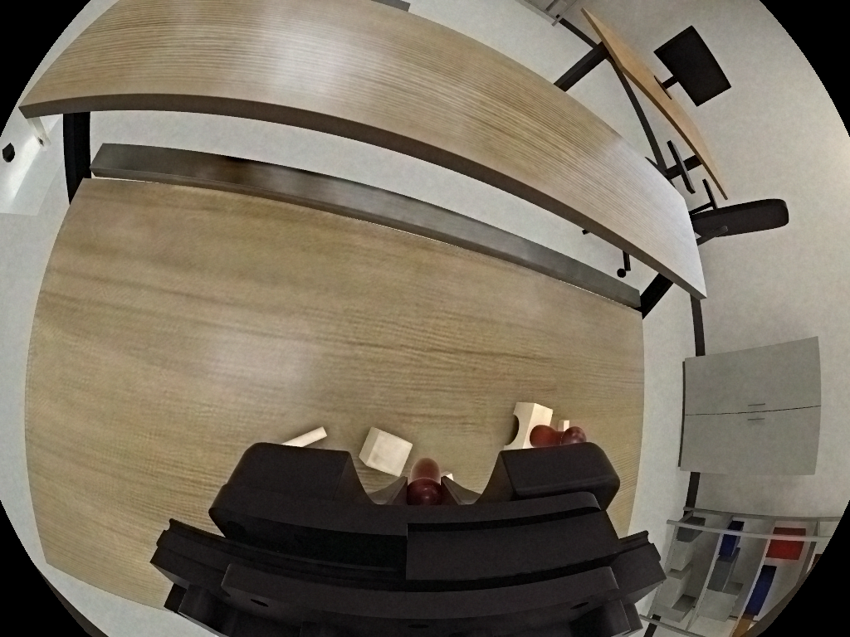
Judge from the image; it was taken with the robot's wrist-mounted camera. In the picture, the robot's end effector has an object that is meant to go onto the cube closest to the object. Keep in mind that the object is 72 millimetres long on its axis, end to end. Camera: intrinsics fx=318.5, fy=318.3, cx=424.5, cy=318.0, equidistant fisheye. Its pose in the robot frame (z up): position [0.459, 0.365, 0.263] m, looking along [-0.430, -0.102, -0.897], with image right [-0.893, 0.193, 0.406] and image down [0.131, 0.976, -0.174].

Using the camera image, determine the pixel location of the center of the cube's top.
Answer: (390, 455)

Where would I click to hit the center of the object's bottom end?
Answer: (425, 469)

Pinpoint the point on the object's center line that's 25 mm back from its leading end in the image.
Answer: (425, 478)

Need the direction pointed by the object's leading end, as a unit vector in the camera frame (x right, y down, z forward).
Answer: [0.01, 0.26, 0.97]

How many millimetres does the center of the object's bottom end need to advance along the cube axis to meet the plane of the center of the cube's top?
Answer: 38 mm

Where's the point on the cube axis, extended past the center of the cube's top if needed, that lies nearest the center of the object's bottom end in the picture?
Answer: (408, 467)

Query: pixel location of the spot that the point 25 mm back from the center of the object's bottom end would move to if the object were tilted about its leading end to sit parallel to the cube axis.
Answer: (442, 479)

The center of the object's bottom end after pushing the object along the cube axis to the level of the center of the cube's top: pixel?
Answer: (405, 457)

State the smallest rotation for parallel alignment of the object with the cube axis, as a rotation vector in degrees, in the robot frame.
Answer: [-9, -23, 0]

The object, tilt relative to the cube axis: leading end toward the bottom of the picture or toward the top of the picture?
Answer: Down

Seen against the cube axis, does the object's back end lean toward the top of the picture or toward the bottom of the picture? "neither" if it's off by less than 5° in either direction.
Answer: neither

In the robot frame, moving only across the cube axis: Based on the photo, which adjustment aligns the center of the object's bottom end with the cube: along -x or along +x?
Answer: +x

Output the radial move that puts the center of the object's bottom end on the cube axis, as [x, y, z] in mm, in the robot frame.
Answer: [11.7, -5.4, 0.0]

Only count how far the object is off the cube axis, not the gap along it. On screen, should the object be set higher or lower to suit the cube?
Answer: higher

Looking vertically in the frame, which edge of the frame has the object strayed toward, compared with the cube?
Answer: The bottom edge

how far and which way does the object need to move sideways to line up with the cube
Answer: 13 mm left

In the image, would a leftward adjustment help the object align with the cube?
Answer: Yes

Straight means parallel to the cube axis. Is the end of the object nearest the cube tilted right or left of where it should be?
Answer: right

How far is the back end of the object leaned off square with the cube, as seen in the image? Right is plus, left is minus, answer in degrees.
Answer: -24°

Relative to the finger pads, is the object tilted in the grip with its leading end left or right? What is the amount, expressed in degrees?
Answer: 1° right
